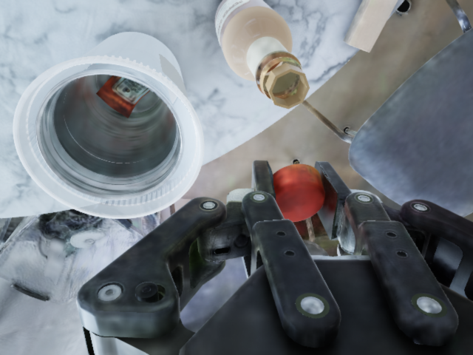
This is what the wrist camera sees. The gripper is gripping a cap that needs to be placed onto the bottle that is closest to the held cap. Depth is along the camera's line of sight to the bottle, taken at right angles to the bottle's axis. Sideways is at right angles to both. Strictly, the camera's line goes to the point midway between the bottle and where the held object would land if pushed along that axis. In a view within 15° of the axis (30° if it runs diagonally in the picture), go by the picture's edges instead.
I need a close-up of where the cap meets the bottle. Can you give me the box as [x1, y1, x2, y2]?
[170, 10, 400, 240]
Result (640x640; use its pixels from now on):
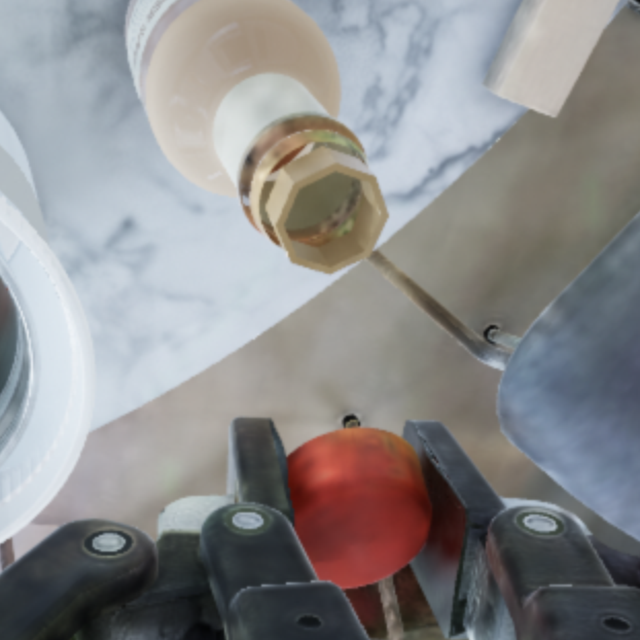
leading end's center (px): (343, 484)
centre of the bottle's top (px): (333, 220)
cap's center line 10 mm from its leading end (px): (354, 524)
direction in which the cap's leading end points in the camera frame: [-0.05, -0.62, 0.78]
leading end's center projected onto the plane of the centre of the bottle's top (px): (292, 373)
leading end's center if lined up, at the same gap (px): (399, 312)
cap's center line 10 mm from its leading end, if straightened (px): (360, 520)

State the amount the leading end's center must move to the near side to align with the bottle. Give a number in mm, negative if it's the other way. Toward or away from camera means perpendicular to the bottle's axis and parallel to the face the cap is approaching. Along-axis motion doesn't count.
24.3

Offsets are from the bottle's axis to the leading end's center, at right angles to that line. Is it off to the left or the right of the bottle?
left

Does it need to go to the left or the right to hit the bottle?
right

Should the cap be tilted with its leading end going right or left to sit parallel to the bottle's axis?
left

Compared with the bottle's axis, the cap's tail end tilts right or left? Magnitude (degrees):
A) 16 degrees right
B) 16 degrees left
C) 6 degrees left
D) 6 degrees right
C
